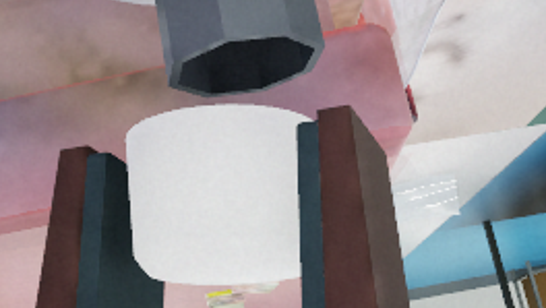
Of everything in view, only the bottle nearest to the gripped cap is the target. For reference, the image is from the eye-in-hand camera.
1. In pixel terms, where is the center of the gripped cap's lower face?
(223, 137)

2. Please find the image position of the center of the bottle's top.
(245, 67)

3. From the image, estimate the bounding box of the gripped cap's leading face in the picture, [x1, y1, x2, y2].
[125, 104, 320, 165]

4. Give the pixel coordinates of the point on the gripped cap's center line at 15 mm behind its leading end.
(227, 241)

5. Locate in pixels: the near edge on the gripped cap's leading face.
(216, 104)

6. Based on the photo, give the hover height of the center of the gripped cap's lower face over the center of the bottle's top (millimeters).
8 mm

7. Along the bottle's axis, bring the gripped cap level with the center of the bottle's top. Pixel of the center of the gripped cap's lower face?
(214, 83)

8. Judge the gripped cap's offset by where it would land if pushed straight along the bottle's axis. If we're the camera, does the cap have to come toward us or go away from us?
toward us

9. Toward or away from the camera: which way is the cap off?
Away from the camera

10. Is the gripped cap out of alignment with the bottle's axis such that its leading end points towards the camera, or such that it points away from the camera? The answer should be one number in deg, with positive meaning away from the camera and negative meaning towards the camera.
1

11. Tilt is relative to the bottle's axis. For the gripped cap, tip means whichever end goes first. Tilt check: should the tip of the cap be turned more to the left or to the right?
left

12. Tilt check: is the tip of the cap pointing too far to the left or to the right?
right
